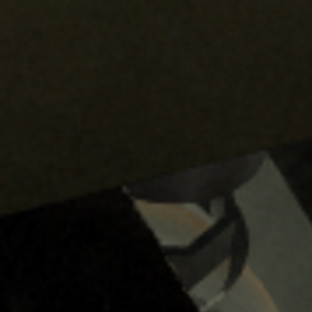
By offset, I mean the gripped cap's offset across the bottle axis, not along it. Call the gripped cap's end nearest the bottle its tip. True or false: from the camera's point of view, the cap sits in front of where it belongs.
False

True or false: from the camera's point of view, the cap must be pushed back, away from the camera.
False

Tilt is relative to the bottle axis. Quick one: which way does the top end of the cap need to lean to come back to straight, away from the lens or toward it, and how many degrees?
Toward the lens, 4°

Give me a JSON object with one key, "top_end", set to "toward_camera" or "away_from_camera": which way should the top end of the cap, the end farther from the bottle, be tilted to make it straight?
{"top_end": "toward_camera"}
